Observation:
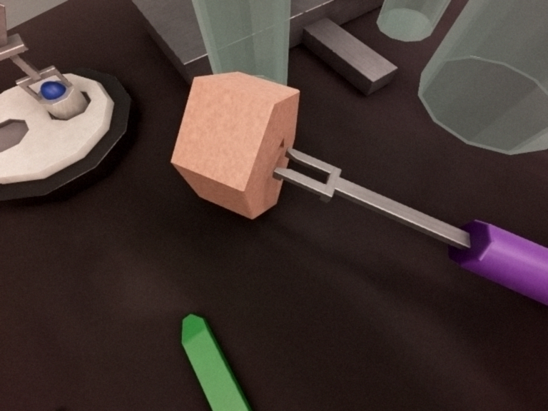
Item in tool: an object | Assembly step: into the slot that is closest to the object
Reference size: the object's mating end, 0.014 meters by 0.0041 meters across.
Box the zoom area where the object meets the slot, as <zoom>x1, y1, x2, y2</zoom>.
<zoom>220, 50, 410, 240</zoom>
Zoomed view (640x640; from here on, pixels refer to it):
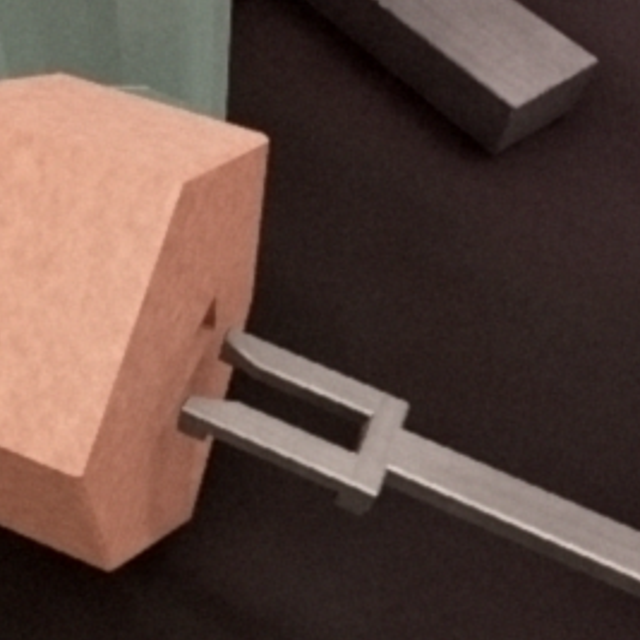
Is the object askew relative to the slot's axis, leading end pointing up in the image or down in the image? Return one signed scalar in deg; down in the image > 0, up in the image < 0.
-3
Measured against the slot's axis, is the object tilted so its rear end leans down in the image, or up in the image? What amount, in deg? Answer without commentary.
3° down
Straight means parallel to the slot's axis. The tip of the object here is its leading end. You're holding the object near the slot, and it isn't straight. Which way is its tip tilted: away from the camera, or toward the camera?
toward
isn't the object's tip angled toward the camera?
yes
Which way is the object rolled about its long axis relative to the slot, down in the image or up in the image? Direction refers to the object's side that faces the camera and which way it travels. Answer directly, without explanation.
up
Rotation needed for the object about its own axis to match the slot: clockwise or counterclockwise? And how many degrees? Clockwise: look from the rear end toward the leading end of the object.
12° counterclockwise
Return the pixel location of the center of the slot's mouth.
(186, 366)
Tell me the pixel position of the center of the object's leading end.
(202, 376)
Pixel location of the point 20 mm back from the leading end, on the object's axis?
(370, 450)
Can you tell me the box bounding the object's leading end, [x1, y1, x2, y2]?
[174, 324, 229, 431]
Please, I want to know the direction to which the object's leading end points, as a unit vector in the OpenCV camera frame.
[-0.90, -0.42, 0.10]
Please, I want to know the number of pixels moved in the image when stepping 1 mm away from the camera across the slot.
2.2
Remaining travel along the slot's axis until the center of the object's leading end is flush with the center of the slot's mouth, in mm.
2 mm
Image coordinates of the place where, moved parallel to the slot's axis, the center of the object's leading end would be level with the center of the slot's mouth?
(184, 369)
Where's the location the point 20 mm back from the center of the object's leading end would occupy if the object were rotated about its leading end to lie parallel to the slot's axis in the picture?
(376, 441)
